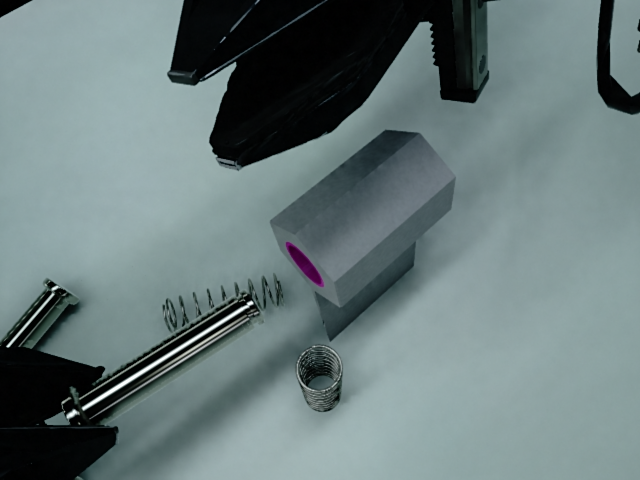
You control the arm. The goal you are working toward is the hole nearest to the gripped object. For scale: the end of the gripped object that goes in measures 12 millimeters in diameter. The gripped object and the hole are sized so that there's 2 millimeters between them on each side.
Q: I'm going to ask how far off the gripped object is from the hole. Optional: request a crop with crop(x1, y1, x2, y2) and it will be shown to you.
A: crop(120, 170, 400, 450)
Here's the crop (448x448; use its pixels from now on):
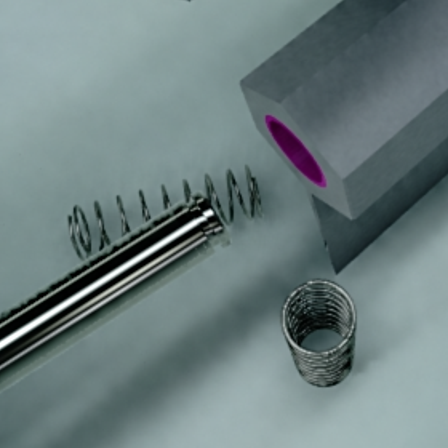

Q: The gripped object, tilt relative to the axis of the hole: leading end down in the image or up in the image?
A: down

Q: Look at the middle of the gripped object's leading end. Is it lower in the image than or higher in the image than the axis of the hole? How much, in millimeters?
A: 0 mm

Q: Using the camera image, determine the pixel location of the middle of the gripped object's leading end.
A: (217, 215)

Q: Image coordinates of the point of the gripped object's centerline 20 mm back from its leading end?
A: (124, 274)

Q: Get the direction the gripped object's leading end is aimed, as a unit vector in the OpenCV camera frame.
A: [0.83, -0.52, 0.20]

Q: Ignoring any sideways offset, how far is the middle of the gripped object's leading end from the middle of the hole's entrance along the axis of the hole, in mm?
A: 20 mm

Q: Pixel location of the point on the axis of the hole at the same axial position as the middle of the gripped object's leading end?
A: (216, 217)

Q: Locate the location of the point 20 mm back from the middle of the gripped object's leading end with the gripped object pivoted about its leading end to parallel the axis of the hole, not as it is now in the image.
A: (132, 286)

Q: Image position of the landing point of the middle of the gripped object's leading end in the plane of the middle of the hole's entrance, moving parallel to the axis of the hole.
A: (297, 148)
